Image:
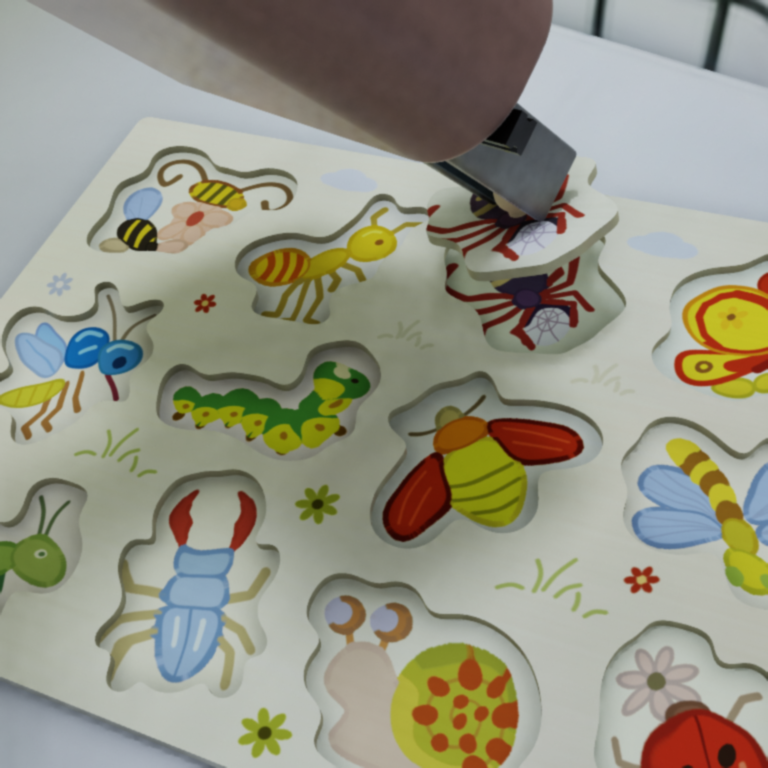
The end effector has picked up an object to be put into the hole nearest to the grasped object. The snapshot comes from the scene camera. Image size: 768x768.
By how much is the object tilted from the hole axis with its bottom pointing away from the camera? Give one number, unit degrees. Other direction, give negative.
-11

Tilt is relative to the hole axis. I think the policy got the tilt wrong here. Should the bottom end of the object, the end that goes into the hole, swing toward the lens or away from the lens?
away

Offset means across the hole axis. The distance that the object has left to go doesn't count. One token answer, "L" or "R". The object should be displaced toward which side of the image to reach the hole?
R

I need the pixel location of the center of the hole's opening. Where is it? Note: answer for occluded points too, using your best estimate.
[531, 279]

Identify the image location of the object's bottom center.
[516, 217]

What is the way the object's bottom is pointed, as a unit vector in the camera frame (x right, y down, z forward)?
[0.29, 0.72, 0.63]

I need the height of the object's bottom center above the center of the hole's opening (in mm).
30 mm

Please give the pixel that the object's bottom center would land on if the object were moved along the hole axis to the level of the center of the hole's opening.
[517, 281]

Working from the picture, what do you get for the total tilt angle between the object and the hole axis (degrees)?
16 degrees
